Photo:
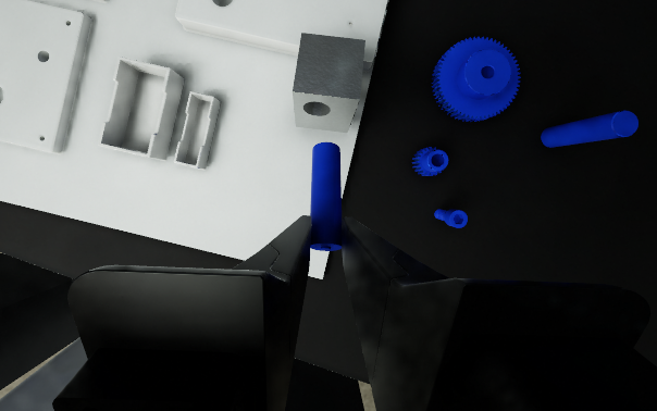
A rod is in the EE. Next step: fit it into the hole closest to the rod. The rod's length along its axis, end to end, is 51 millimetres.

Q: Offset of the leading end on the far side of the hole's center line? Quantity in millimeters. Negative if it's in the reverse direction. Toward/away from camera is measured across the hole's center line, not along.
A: -21.2
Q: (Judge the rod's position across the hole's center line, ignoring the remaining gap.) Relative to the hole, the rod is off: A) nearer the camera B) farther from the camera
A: A
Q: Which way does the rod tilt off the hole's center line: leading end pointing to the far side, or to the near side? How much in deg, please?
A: Far side, 14°
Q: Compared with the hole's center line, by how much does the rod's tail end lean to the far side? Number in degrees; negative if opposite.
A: -14
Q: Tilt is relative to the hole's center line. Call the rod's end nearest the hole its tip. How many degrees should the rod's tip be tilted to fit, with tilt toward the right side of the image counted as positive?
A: 5°
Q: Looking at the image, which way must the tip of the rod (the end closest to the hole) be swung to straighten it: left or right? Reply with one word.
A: right
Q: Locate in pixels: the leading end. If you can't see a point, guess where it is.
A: (326, 149)
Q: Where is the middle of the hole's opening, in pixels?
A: (316, 109)
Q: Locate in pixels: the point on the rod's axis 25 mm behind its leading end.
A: (325, 193)
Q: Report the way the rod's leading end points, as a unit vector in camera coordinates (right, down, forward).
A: [0.03, -0.89, 0.45]
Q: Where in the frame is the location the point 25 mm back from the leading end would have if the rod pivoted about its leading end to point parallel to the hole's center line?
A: (320, 197)
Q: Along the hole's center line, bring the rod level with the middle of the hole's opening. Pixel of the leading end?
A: (333, 91)
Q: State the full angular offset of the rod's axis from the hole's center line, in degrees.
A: 14°
